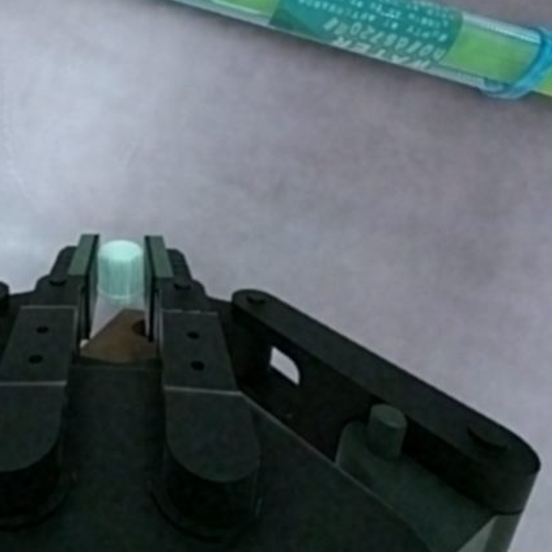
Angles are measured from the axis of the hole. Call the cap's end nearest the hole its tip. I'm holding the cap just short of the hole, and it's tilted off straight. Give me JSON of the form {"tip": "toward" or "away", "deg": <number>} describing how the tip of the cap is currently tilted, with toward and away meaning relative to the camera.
{"tip": "away", "deg": 15}
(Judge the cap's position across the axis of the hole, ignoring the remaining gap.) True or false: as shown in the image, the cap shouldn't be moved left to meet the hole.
True
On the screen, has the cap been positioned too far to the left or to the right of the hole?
It has been positioned too far to the left.
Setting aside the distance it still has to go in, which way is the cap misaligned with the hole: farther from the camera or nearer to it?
Nearer
